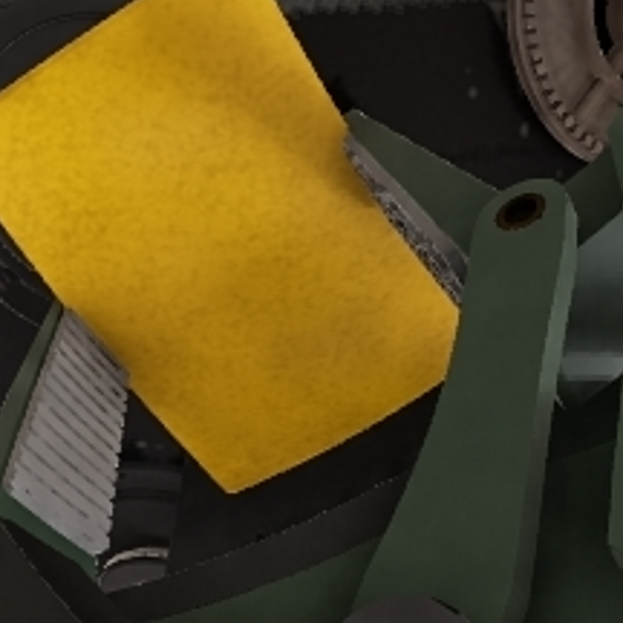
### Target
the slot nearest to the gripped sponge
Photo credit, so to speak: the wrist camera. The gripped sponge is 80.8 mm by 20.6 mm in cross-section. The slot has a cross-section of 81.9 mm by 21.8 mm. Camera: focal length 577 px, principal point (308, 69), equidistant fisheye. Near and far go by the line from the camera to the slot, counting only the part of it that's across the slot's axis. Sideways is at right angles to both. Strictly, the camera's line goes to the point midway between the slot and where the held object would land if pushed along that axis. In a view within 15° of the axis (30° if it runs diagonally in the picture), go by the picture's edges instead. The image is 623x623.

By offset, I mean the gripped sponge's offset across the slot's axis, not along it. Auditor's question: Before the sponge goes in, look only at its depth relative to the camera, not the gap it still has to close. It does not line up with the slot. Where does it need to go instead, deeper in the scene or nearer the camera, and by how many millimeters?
Nearer the camera, 6.7 mm
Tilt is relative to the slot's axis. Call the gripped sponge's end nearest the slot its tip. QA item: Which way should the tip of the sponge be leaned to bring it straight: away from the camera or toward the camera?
The tip should be leaned 5° toward the camera.
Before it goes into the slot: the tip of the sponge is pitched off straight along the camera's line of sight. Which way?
Away from the lens
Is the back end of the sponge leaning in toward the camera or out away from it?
toward
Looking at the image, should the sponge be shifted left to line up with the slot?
Yes
